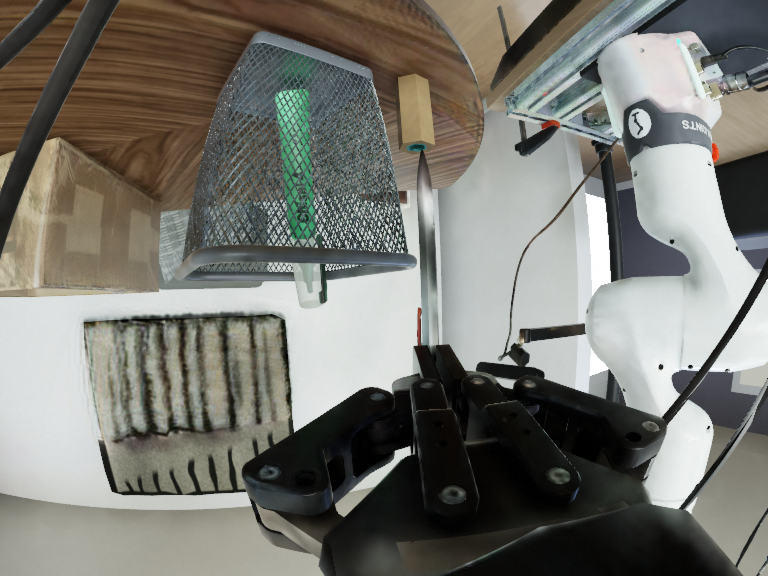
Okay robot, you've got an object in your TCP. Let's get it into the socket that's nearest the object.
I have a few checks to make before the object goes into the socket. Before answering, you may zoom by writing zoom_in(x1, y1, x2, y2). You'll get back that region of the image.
zoom_in(360, 120, 460, 220)
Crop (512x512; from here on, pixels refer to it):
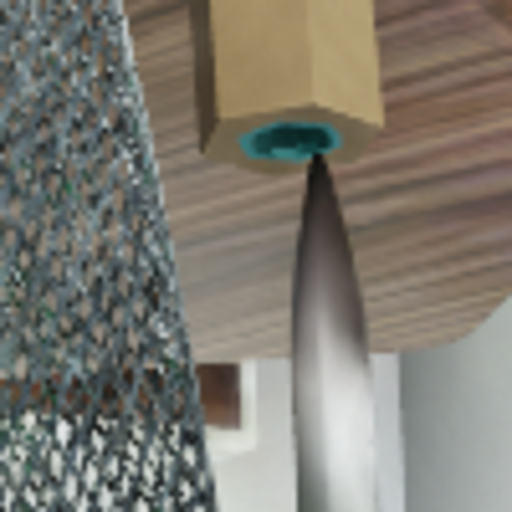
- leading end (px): (317, 156)
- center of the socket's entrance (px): (290, 141)
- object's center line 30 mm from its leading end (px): (334, 418)
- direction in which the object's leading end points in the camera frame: [-0.02, -0.99, 0.11]
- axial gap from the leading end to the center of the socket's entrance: 0.22 cm
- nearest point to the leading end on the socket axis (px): (291, 160)
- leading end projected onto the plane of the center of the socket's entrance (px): (316, 137)
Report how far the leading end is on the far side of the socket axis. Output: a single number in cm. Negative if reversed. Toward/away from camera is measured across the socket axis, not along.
-0.08
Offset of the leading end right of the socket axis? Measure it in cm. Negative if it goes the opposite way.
0.28
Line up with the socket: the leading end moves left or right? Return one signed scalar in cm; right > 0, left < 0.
-0.28
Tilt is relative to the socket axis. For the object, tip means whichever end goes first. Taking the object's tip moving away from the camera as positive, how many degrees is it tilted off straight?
6°
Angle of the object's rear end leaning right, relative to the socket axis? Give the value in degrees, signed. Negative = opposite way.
-1
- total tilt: 6°
